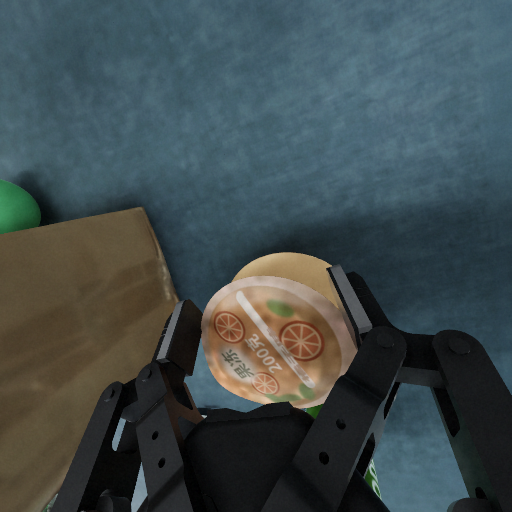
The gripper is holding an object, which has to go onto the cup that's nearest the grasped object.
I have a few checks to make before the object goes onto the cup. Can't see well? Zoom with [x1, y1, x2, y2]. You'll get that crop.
[100, 160, 400, 460]
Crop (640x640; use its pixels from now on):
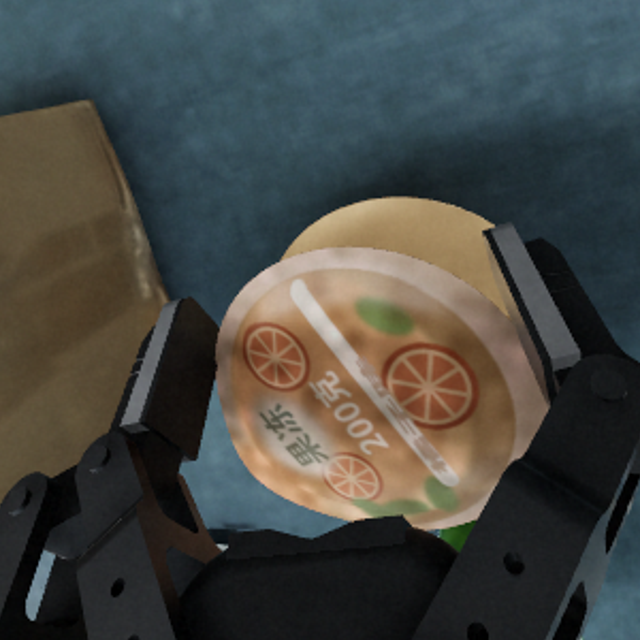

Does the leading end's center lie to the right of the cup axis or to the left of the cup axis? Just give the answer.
left

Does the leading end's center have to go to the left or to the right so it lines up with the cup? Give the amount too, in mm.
right, 6.6 mm

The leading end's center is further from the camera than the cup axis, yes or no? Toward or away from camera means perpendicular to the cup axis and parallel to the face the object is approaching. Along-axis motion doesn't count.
yes

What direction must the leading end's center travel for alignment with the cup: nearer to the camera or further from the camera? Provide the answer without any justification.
nearer

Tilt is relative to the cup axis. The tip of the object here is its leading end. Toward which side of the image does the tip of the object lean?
Right

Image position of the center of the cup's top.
(398, 342)

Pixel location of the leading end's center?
(359, 406)

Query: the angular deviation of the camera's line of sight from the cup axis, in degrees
35 degrees

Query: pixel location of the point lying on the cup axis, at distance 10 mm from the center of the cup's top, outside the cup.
(394, 362)

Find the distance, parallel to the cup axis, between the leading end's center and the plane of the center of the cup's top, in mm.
24.7 mm

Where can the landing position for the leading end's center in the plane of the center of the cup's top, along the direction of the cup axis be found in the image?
(374, 352)

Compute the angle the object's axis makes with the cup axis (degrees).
2 degrees
